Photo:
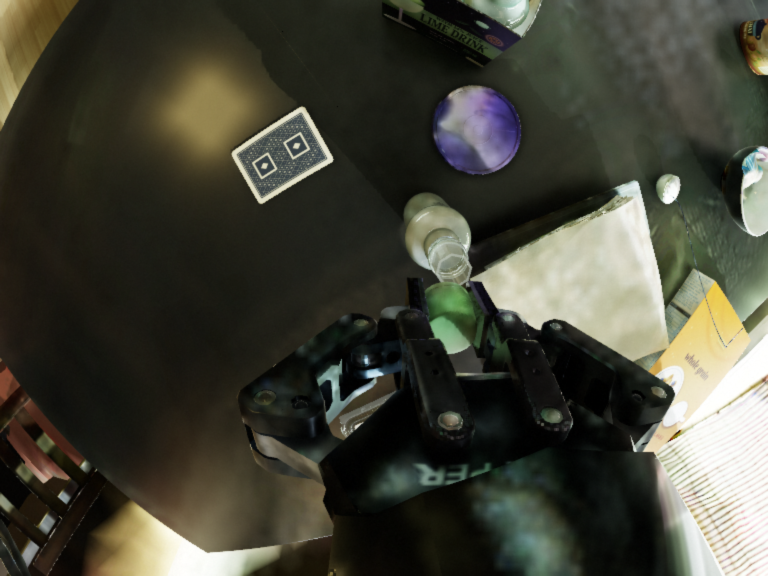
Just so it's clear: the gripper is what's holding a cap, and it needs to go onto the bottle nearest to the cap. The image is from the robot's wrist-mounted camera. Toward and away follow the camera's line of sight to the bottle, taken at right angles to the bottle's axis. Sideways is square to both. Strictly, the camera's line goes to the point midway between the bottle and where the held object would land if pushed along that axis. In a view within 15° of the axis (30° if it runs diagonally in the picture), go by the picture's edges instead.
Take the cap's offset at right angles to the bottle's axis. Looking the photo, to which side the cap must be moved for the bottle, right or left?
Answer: Right
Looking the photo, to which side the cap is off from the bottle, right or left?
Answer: Left
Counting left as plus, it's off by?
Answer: 10.7 mm
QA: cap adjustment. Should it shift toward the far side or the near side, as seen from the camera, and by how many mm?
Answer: Near side, 1.6 mm
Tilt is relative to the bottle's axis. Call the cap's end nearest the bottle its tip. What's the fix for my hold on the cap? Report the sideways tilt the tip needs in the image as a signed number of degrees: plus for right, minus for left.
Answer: -5.2°
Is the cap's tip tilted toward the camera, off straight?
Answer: Yes.
